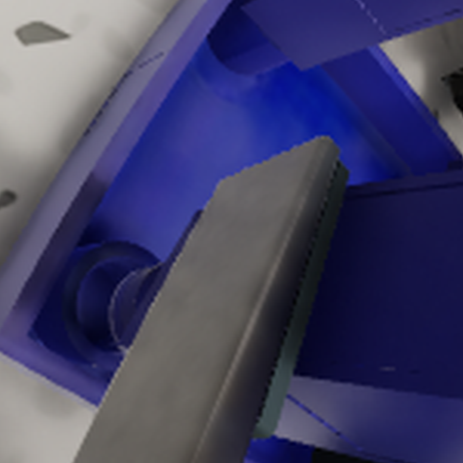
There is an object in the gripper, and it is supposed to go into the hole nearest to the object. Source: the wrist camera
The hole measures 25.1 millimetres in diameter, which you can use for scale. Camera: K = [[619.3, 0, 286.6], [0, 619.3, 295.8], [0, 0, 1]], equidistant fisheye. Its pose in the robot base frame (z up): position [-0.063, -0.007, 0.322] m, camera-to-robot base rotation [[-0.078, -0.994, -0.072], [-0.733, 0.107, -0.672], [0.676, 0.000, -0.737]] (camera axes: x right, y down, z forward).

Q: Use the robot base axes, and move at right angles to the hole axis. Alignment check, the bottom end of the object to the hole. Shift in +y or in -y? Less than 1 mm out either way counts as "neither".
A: -y
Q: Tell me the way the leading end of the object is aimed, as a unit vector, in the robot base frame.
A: [0.01, -0.01, -1.00]
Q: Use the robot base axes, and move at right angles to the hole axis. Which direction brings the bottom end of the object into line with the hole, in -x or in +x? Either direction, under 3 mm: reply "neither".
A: neither
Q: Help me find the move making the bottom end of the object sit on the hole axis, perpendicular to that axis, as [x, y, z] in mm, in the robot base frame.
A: [1.4, -2.9, 0.0]
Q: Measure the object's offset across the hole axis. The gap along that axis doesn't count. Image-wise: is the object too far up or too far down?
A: Too far down
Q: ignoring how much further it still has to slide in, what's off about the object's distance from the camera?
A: it's too close
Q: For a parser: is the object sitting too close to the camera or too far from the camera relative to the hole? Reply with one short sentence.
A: It is too close to the camera.
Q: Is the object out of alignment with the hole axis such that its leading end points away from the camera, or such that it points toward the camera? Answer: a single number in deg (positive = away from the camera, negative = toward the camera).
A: 0.4
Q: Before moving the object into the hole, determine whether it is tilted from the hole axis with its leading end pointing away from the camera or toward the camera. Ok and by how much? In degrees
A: away, 0.4 degrees
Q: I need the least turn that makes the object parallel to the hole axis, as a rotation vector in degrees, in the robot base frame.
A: [0, 1, 0]
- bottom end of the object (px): (147, 314)
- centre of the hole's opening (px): (121, 305)
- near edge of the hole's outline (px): (75, 303)
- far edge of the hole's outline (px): (164, 307)
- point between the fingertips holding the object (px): (347, 250)
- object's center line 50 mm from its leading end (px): (301, 325)
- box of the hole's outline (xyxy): [76, 256, 163, 355]
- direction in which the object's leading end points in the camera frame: [-0.67, -0.01, 0.74]
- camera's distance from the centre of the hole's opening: 15.7 cm
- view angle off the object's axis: 29.3 degrees
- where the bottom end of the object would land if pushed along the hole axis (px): (112, 312)
